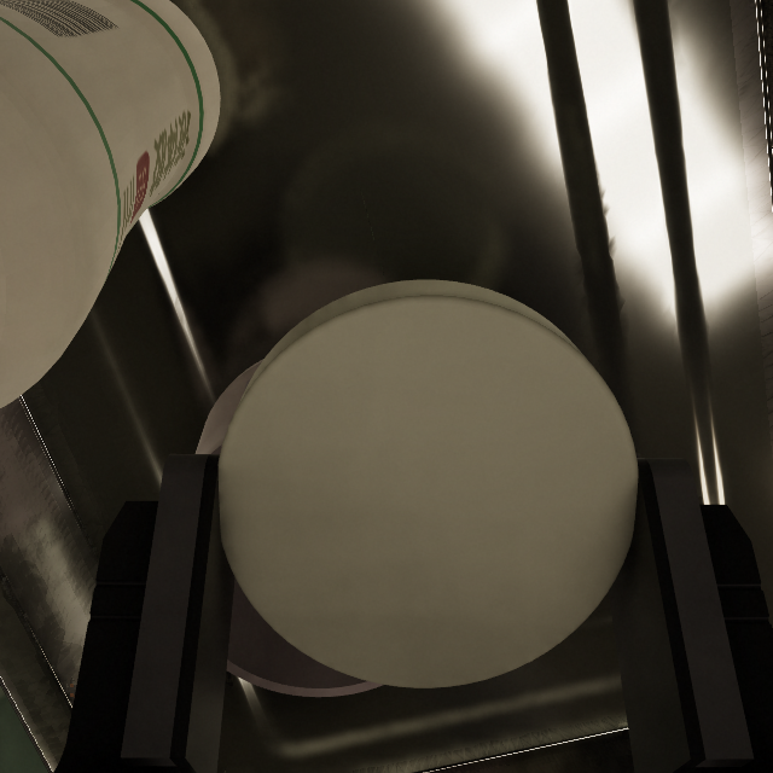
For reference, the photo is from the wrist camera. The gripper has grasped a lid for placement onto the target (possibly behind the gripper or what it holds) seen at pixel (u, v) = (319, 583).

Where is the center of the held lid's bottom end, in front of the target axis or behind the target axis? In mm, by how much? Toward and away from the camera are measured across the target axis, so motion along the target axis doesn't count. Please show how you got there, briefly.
Leading end at (423, 471), target at (319, 583)
Gap along the axis ≈ 7.2 mm
Pushed straight on, it lands at (420, 446)
Its miss has a component of 134.0 px toward the viewer
Scale that way ≈ 5.76 px/mm
Offset = 134.0 / 5.76 = 23.3 mm
Final answer: In front, 23.3 mm
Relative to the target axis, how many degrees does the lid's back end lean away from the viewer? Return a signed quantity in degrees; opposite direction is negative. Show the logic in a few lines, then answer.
Leading end at (423, 471)
10 mm back along its center line: (427, 501)
If it were straight, that would be at (428, 511)
The difference has a component of 9.6 px toward the viewer
At about 6.81 px/mm, that's 9.6 / 6.81 = 1.4 mm
Its back end leans asin(1.4 / 10) = 8° that way, so its leading end points away from the viewer
Final answer: -8
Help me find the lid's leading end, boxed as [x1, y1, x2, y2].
[229, 279, 617, 642]
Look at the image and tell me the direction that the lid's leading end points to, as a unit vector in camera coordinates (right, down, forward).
[-0.01, -0.28, 0.96]
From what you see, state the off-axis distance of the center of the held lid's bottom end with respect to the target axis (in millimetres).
27.9 mm
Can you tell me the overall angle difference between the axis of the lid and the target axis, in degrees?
8°
